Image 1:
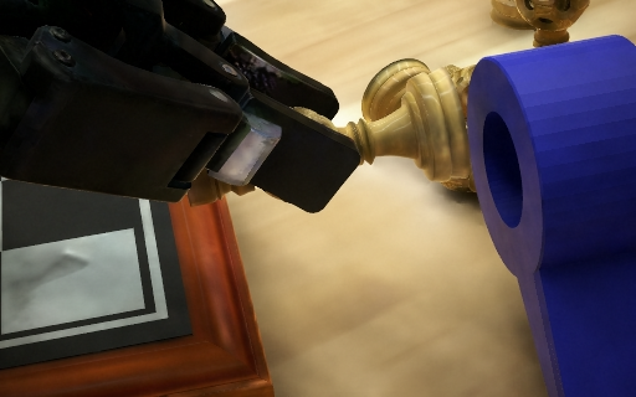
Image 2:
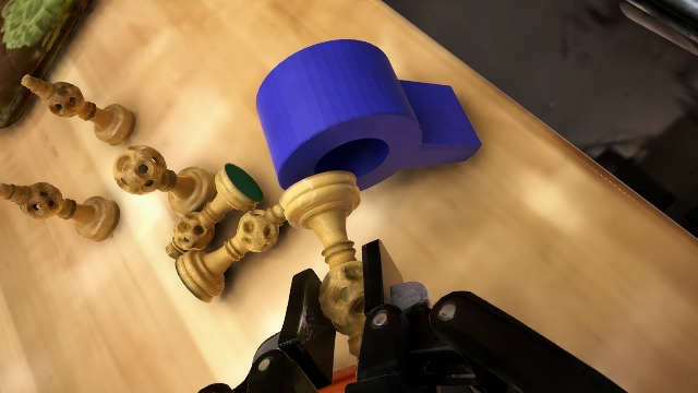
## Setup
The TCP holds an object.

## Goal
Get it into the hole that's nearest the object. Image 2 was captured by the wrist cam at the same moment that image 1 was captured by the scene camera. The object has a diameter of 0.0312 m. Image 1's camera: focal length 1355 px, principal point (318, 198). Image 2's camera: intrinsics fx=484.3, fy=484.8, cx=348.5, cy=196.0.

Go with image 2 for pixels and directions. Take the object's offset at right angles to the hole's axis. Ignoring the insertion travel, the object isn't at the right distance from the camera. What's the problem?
It's too close to the camera.
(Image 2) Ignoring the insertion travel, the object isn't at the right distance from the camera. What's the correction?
Move it farther from the camera.
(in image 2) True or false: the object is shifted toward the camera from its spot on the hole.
True
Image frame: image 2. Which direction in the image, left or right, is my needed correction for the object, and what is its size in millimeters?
Right, 17 mm
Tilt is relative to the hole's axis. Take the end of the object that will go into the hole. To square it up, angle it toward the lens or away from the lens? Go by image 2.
Away from the lens
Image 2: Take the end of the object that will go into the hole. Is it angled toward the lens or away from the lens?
Toward the lens
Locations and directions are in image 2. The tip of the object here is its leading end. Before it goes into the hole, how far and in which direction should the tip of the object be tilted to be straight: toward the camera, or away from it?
4° away from the camera
